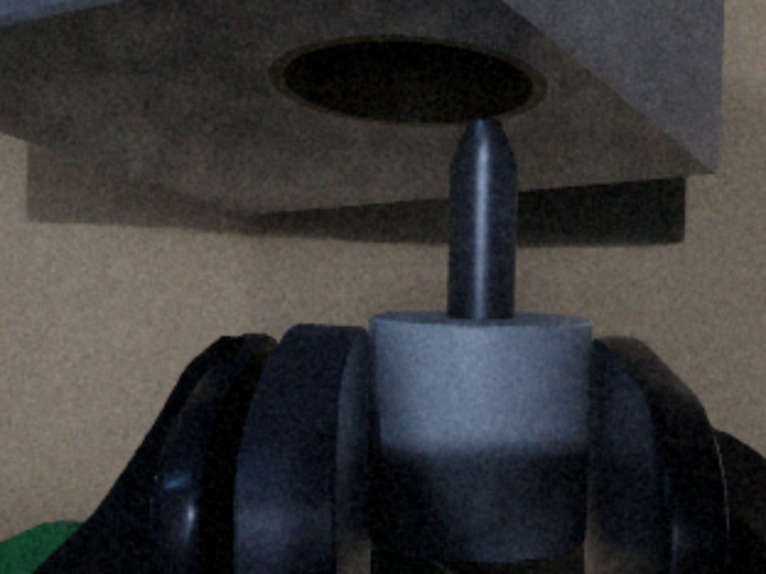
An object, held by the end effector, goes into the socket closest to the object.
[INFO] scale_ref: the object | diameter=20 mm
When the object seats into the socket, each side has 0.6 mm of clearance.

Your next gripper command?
Swing the object's tail end 12° closer to the camera, pivoting on its leading end. Move the object 6.7 mm left and 3.2 mm closer to the camera. Then slide it straight in.

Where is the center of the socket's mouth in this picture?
[408, 86]

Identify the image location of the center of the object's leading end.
[484, 118]

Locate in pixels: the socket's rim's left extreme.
[284, 80]

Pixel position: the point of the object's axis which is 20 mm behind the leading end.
[479, 346]

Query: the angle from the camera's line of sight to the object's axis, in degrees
85

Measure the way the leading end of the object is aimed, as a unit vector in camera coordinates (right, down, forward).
[0.02, -0.99, -0.14]

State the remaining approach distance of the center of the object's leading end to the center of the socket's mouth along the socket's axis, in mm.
1.5 mm

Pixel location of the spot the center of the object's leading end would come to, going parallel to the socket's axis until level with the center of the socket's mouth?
[485, 101]
